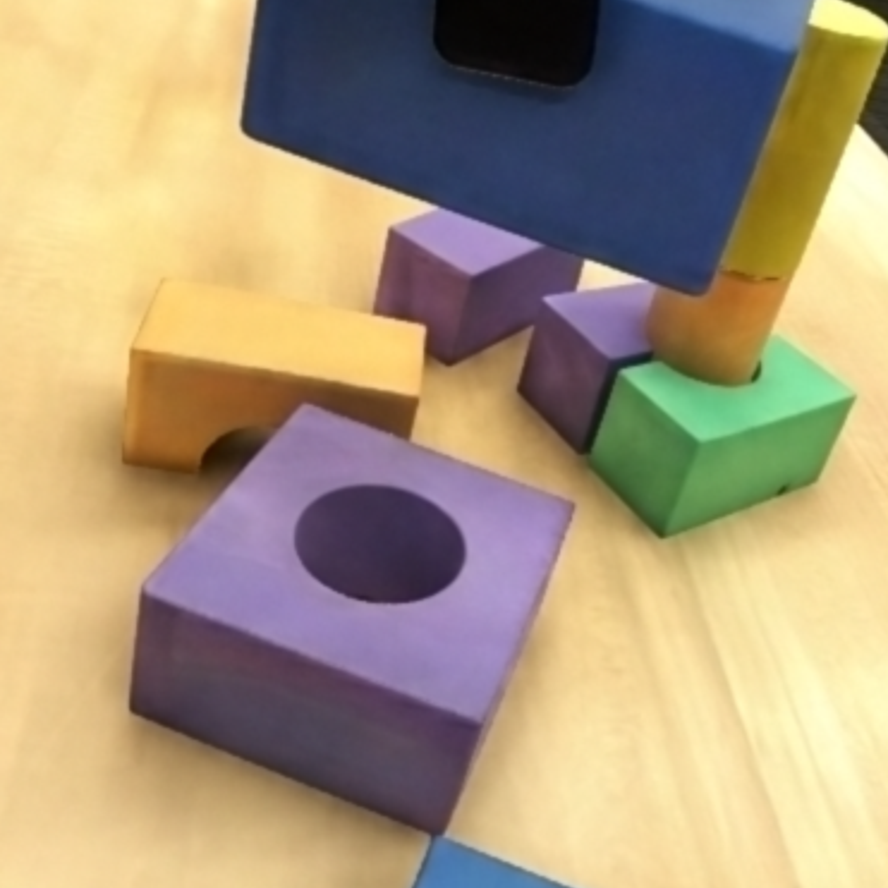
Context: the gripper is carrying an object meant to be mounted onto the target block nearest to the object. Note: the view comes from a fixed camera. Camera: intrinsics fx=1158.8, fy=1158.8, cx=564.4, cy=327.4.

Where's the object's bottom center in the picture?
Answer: [530, 141]

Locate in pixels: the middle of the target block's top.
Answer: [382, 538]

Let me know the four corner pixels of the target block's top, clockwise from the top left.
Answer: [303, 397], [579, 500], [486, 725], [135, 586]

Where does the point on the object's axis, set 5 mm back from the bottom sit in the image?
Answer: [537, 114]

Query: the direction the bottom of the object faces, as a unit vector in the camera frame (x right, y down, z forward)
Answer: [-0.25, 0.83, 0.49]

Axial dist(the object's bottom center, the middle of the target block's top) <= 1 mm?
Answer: No

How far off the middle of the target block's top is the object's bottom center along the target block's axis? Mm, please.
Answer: 104.7 mm

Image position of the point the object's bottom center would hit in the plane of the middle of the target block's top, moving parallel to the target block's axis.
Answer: [420, 573]

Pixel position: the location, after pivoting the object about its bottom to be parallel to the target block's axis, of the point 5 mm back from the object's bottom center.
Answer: [537, 114]

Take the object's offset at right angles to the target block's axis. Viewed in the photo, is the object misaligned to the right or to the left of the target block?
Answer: Right

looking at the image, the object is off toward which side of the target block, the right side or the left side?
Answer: the right side

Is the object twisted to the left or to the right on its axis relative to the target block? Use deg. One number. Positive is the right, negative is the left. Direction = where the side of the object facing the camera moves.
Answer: 0

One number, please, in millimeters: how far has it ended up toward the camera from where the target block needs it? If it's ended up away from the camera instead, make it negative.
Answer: +8.4 mm

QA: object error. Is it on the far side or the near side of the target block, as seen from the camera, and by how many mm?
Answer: Near side, 8.4 mm

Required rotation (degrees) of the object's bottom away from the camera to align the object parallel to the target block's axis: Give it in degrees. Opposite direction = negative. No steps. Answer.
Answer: 0

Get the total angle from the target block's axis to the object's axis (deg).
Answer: 1 degree
